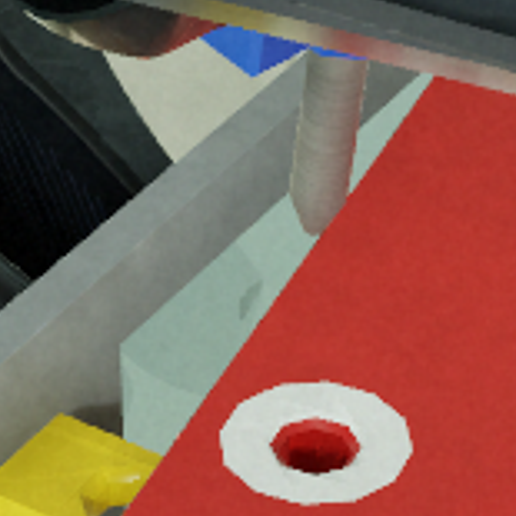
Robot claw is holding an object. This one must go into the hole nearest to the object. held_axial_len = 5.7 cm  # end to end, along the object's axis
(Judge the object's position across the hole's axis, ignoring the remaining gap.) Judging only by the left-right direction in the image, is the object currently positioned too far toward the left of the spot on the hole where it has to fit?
Yes
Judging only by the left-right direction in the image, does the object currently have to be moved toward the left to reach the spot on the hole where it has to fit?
No
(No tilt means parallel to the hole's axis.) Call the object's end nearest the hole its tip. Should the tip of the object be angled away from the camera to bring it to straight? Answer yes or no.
no
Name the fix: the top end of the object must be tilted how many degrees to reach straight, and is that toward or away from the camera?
7 degrees away from the camera
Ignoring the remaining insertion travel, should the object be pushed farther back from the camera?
No.
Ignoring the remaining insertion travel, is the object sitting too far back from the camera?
Yes.
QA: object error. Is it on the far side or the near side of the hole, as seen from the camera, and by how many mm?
Far side, 4.4 mm
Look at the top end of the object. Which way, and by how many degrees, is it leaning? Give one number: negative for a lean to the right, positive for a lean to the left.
-5°
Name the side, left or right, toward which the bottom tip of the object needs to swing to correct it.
right
